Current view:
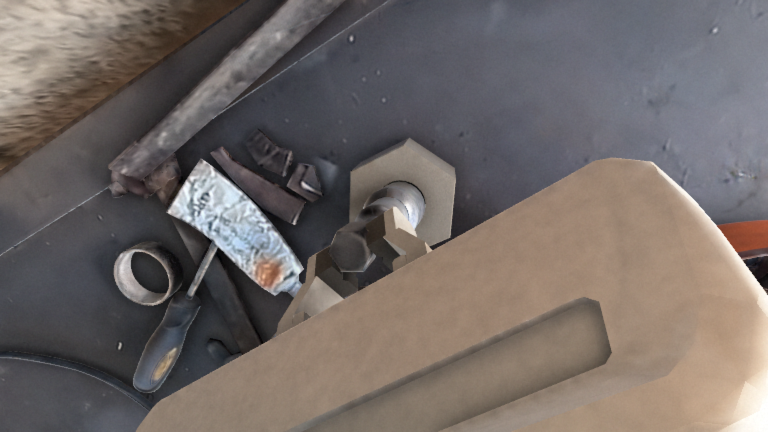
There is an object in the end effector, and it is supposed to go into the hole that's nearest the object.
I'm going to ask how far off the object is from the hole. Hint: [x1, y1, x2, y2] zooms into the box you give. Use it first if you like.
[290, 160, 440, 310]
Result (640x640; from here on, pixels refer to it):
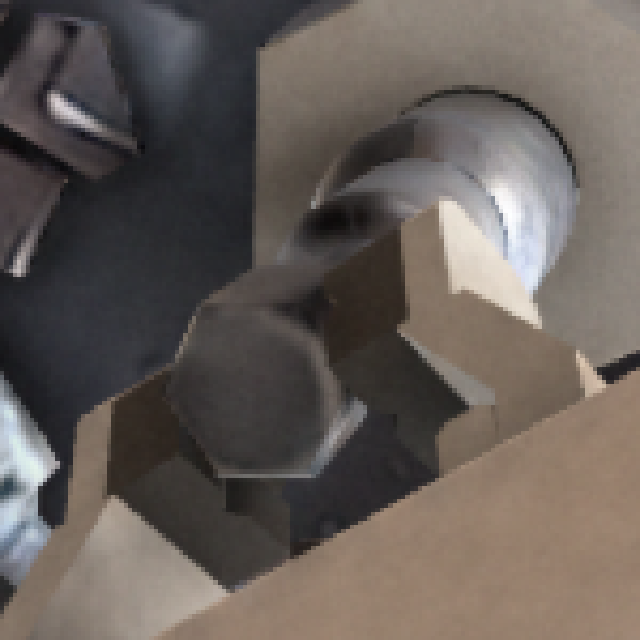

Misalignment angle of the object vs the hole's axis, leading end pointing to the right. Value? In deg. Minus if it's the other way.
7

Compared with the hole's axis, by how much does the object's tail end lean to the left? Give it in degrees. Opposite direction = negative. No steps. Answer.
7

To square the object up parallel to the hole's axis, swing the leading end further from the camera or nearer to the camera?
Nearer
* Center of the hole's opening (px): (471, 191)
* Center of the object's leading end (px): (471, 197)
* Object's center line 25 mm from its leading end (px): (438, 227)
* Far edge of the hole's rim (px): (435, 286)
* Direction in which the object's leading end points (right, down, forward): [0.22, -0.19, 0.96]
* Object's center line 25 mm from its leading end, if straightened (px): (453, 244)
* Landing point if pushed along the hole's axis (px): (473, 192)
